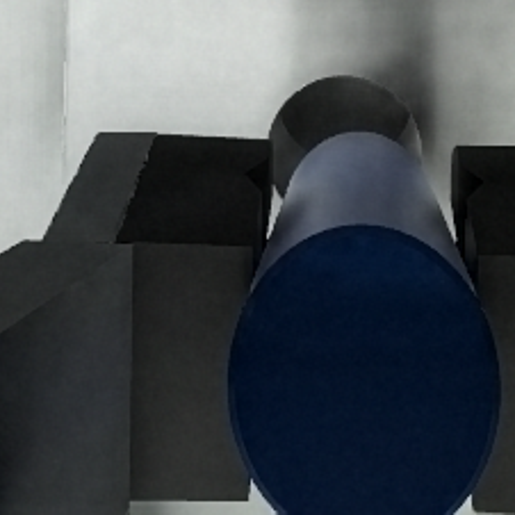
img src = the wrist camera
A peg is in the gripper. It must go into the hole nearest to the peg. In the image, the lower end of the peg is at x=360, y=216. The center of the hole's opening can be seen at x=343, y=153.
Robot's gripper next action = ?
Tilt the peg's rear end 21° away from the camera, pivoting on its leading end. Move the peg 1.7 mm left and 4.0 mm toward the camera. Then guide it straight in.
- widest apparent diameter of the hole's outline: 154 px
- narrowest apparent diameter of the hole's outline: 150 px
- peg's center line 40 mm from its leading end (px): x=362, y=334
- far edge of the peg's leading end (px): x=360, y=305
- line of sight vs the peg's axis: 10°
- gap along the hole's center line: 4.8 mm
